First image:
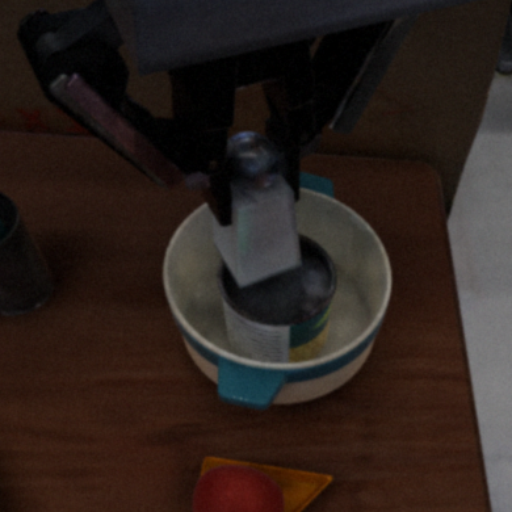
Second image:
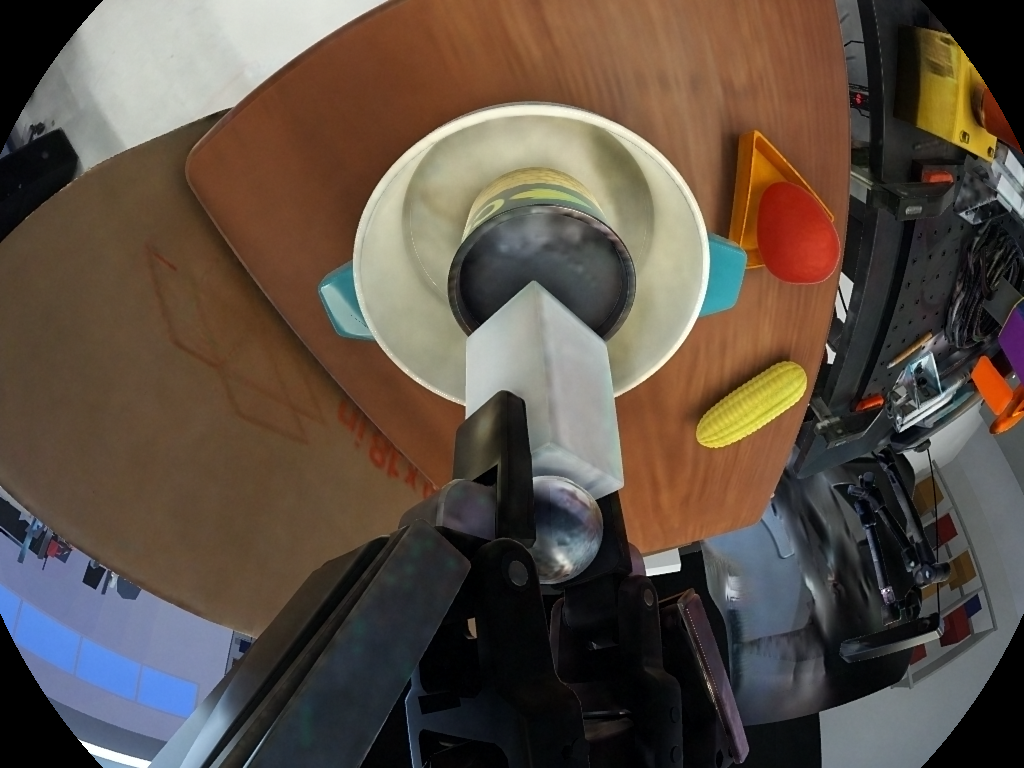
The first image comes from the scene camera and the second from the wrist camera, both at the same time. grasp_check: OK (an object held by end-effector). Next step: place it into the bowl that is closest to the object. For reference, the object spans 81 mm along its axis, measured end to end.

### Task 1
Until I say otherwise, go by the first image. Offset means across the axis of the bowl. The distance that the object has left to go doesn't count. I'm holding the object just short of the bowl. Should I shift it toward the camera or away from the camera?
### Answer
I should shift it toward the camera.
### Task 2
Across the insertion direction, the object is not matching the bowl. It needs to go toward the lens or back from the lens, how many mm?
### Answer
Toward the lens, 4 mm.
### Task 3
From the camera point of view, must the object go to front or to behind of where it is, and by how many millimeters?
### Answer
To front, 4 mm
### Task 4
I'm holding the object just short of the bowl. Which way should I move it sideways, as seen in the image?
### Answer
Right.
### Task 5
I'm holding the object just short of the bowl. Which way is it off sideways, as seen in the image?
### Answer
Left.
